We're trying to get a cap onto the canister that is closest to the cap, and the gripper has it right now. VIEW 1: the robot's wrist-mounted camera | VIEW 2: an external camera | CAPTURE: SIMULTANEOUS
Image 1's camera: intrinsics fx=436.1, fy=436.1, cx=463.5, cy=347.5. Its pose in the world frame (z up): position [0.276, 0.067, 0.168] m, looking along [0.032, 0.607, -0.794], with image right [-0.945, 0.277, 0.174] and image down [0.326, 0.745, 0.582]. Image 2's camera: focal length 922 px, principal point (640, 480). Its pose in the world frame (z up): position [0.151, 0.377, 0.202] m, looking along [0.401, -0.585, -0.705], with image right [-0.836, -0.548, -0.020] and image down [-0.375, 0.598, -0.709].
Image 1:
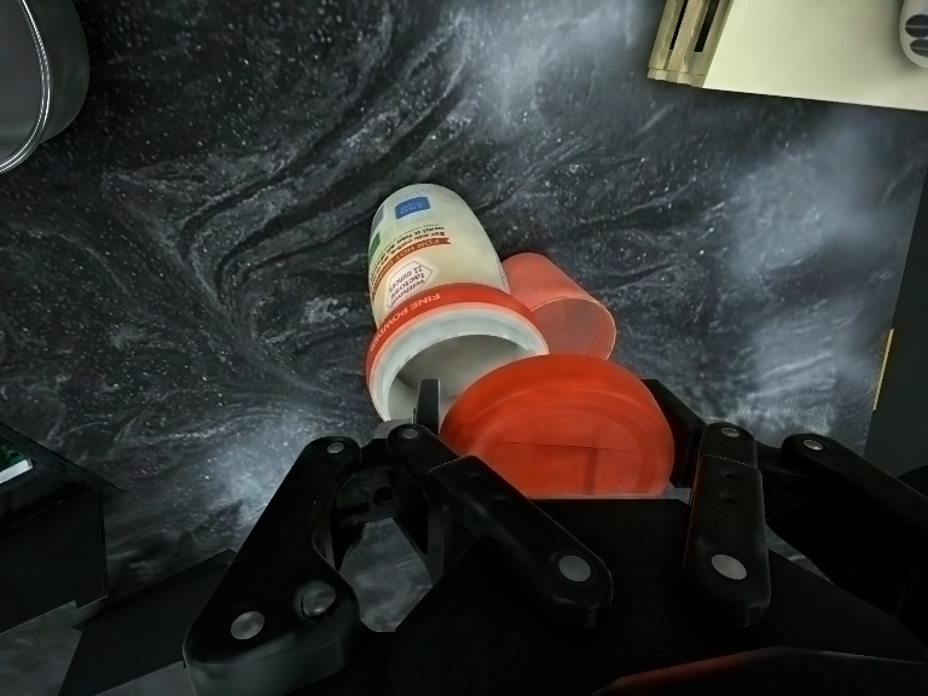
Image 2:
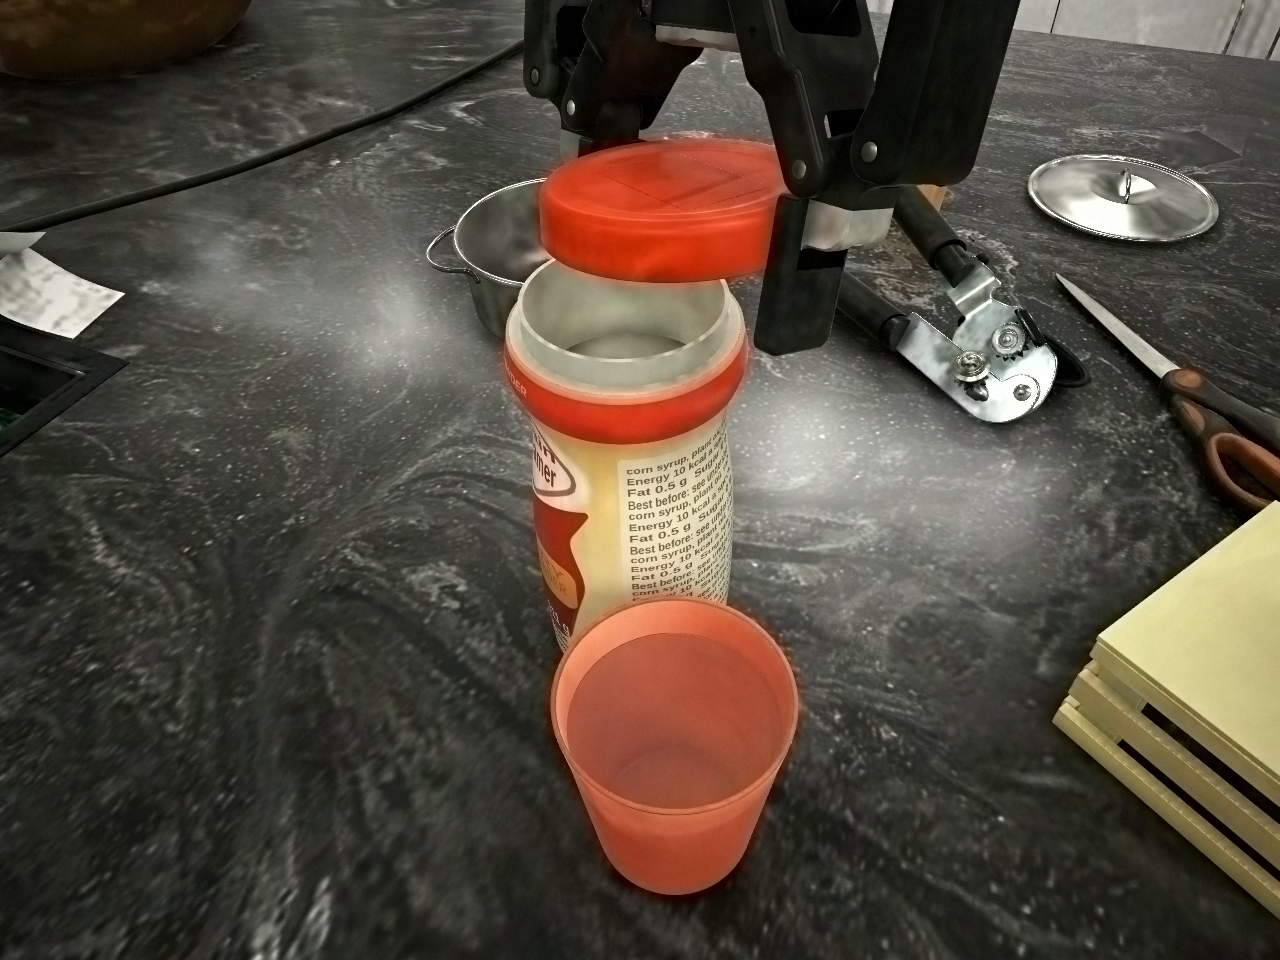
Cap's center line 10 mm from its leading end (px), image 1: (554, 469)
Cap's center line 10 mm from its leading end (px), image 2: (680, 190)
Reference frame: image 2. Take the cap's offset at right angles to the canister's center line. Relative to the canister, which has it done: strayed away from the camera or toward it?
toward
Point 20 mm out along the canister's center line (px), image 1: (477, 438)
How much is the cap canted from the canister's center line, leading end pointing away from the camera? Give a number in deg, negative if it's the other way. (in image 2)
-10
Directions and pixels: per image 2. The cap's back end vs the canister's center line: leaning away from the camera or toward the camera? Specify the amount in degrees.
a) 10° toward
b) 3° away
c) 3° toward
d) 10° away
d
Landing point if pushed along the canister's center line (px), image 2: (679, 323)
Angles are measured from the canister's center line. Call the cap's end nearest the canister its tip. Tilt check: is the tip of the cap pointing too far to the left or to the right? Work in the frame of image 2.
right
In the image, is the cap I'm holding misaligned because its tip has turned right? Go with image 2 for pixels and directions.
Yes
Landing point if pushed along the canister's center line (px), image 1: (522, 387)
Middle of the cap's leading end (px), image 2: (681, 228)
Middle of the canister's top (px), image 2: (623, 295)
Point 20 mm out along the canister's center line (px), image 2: (621, 236)
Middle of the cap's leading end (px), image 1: (548, 447)
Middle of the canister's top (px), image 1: (467, 399)
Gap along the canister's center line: 30.6 mm
